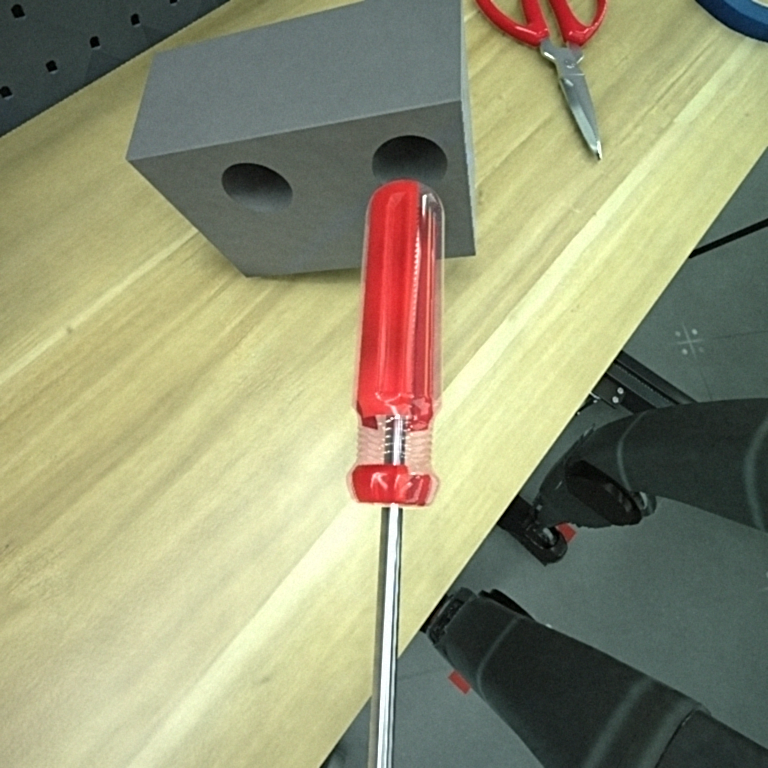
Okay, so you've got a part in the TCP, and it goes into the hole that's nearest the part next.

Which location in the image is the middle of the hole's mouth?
(409, 166)
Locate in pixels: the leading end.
(405, 199)
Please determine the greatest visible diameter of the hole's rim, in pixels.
76 px
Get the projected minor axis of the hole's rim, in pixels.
58 px
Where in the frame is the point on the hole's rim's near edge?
(410, 135)
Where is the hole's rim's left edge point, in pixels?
(371, 165)
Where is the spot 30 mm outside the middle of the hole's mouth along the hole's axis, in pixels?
(406, 248)
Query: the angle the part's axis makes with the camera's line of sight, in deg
50 degrees
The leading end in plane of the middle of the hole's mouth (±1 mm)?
No
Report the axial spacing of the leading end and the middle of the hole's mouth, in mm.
19 mm
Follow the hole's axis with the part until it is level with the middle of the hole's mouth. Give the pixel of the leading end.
(407, 148)
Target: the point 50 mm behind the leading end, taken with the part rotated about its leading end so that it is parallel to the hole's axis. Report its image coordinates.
(398, 363)
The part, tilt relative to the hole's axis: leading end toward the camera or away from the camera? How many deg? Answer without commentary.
0 degrees
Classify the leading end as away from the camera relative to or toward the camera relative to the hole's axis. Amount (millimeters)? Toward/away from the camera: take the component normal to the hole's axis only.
Toward, 7 mm
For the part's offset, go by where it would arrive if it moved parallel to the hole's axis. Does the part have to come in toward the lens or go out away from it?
out
